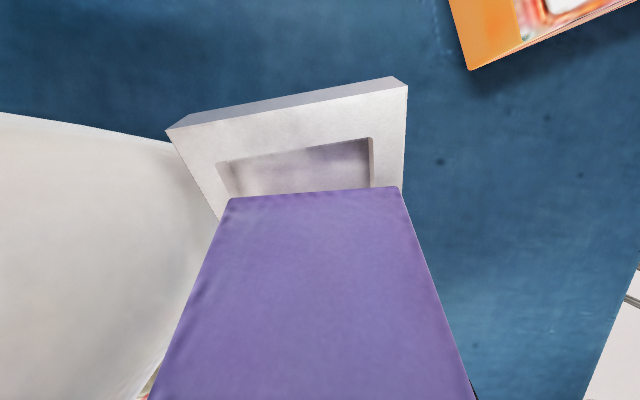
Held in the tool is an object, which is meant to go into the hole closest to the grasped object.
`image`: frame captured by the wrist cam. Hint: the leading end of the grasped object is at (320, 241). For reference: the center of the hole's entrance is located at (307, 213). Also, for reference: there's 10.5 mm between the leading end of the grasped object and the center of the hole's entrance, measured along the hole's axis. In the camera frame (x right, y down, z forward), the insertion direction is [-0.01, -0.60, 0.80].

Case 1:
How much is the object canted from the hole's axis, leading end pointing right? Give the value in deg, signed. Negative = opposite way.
1
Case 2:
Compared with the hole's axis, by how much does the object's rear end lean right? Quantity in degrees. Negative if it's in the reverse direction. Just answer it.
-1
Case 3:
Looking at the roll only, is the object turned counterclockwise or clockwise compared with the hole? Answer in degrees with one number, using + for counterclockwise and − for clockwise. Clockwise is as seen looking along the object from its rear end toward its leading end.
-5
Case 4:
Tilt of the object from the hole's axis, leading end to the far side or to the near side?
Near side
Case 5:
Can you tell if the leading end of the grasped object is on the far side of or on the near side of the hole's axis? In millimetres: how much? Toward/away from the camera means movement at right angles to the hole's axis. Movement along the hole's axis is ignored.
Far side, 9.9 mm
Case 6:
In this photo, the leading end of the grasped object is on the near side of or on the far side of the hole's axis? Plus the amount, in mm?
Far side, 9.9 mm
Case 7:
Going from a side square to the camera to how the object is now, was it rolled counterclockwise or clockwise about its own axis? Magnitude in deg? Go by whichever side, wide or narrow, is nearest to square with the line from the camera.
Counterclockwise, 5 degrees
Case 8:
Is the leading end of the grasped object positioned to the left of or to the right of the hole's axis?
Right
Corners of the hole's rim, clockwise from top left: (213, 162), (373, 136), (376, 251), (264, 264)
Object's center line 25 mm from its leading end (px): (320, 288)
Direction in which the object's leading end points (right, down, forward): [0.00, -0.69, 0.72]
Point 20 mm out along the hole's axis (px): (306, 241)
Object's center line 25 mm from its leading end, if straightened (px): (320, 284)
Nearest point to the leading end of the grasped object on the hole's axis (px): (306, 227)
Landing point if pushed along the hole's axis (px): (319, 227)
